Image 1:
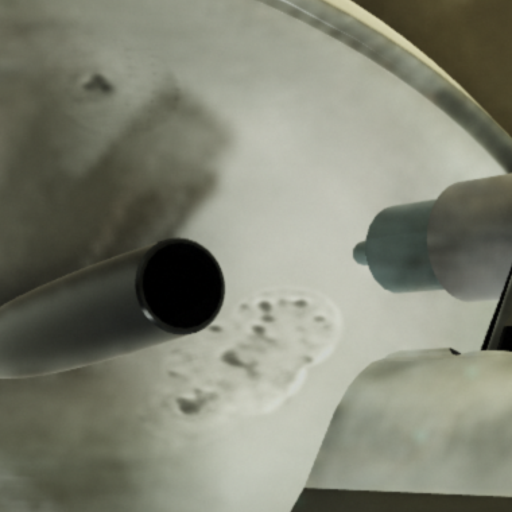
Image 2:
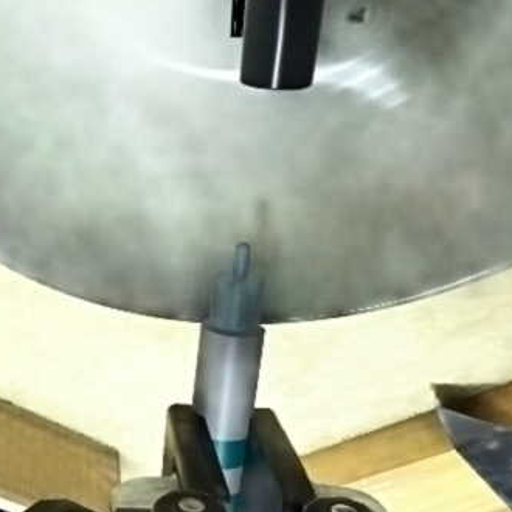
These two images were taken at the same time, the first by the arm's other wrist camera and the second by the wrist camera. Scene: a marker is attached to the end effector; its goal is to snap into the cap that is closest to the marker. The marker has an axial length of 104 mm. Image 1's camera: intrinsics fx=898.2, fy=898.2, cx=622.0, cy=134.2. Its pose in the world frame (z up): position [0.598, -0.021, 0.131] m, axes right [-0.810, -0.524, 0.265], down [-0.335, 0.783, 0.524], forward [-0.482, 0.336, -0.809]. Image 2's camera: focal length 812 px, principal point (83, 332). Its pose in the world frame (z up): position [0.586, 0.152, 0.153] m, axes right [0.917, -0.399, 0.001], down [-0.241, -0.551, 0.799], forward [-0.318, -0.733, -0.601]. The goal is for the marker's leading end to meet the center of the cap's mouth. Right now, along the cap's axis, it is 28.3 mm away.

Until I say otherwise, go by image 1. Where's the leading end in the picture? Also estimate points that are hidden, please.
(356, 254)

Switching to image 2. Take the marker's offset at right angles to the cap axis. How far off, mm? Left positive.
2.3 mm

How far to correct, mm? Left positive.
-2.3 mm

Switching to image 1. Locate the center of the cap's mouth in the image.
(183, 285)

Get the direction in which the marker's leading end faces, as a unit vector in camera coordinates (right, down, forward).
[-0.84, 0.15, 0.52]

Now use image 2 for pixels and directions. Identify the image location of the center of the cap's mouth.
(275, 83)

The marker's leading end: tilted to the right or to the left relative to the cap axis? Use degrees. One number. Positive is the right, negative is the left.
1

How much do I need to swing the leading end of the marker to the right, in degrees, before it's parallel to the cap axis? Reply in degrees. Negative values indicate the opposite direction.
-1

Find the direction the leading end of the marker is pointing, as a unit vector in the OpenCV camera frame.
[0.06, -0.95, -0.32]

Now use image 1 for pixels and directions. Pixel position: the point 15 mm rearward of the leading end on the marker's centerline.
(457, 242)

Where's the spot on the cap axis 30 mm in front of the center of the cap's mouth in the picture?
(354, 227)

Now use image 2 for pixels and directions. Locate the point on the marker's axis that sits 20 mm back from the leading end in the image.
(231, 343)

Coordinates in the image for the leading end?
(243, 242)

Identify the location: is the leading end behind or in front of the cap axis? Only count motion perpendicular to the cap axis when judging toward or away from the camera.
in front

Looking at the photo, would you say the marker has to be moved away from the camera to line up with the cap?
Yes

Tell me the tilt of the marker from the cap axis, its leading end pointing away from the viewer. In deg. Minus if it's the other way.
9

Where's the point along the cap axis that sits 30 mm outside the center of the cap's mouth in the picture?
(255, 248)

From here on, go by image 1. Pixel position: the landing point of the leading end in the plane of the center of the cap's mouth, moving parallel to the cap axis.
(196, 305)

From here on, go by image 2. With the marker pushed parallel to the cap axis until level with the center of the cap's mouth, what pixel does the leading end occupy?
(261, 84)
